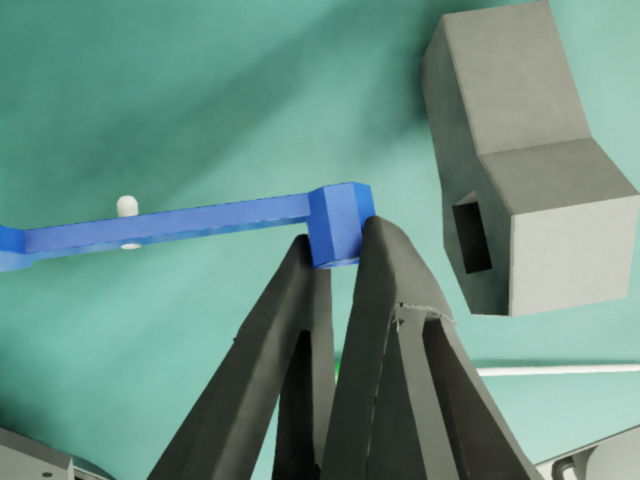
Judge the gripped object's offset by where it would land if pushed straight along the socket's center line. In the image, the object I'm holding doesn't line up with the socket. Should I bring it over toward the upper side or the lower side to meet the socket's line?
lower

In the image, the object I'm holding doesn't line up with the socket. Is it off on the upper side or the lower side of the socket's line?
upper

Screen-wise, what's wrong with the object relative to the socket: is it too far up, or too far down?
It's too far up on the screen.

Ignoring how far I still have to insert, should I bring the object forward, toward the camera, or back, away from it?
I should bring it forward.

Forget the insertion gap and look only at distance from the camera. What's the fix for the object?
Move it toward the camera.
